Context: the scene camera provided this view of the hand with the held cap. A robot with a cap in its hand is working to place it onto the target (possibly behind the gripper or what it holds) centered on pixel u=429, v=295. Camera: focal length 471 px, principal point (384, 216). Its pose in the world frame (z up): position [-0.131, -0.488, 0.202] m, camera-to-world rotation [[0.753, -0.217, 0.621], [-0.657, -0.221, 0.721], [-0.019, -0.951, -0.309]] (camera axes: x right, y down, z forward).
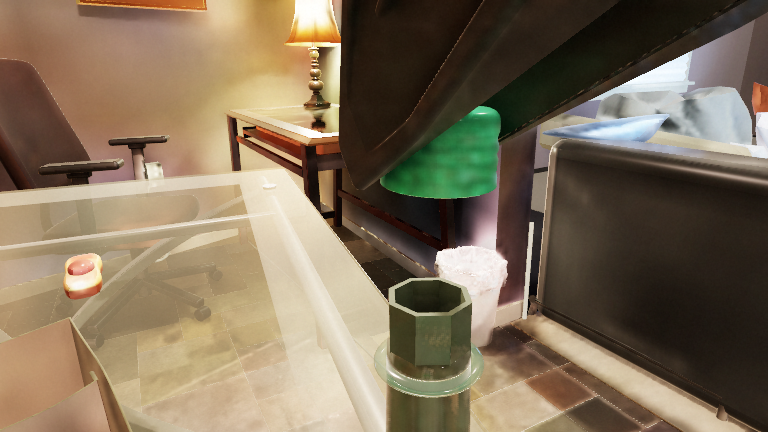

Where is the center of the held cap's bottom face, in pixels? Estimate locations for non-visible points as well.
(437, 183)
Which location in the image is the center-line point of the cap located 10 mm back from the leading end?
(439, 138)
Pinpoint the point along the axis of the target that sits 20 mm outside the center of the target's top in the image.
(430, 214)
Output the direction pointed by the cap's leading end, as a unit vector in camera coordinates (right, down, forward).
[-0.01, 0.95, 0.30]
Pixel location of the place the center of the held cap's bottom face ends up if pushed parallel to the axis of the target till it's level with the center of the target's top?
(435, 290)
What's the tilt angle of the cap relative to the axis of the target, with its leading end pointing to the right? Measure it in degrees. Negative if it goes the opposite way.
-1.4
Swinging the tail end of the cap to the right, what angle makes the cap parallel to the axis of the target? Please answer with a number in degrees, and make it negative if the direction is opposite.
-1.4
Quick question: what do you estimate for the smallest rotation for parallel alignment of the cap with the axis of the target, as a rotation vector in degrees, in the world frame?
[-1, -1, 0]
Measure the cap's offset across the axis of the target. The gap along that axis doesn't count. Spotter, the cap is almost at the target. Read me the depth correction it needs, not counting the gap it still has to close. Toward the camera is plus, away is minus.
+3 mm
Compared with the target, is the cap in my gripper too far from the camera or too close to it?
It's too far from the camera.
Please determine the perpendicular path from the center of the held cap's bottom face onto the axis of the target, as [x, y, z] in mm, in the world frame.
[-3.1, -0.7, 0.0]
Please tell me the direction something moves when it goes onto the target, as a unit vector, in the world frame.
[0.00, 0.00, -1.00]
